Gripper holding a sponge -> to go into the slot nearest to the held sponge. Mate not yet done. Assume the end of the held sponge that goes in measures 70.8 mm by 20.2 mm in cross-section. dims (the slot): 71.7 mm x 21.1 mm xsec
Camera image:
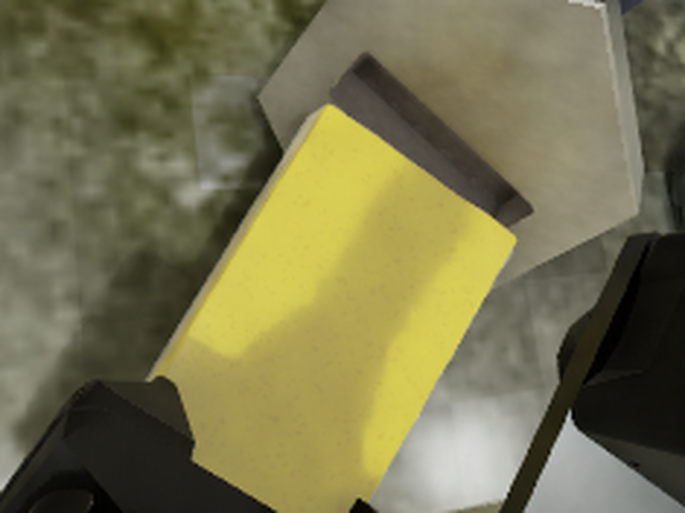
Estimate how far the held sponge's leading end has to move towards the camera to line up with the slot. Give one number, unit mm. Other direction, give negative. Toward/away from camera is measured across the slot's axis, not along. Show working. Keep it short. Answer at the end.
Leading end at (415, 173), slot at (429, 150)
Gap along the axis ≈ 13.4 mm
Pushed straight in, it lands at (428, 150)
Its miss has a component of 0.0 px towards the camera
Scale that way ≈ 2.72 px/mm
Offset = 0.0 / 2.72 = 0.0 mm
Answer: 0.0

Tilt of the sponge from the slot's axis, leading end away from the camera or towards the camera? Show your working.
If it were straight, the sponge would be seen about 37° from end-on
It's seen about 72° from end-on
Its tail end leans 72 - 37 = 35° away from the camera, so its leading end points towards the camera
Answer: towards

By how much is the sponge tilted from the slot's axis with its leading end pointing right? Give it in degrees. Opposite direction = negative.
2

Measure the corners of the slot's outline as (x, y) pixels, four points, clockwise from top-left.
(364, 48), (538, 209), (486, 240), (325, 94)

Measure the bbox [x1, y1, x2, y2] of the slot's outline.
[325, 48, 538, 240]

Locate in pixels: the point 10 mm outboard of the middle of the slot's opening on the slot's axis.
(419, 168)

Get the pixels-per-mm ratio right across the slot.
3.2

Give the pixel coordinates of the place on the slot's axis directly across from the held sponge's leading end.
(416, 174)
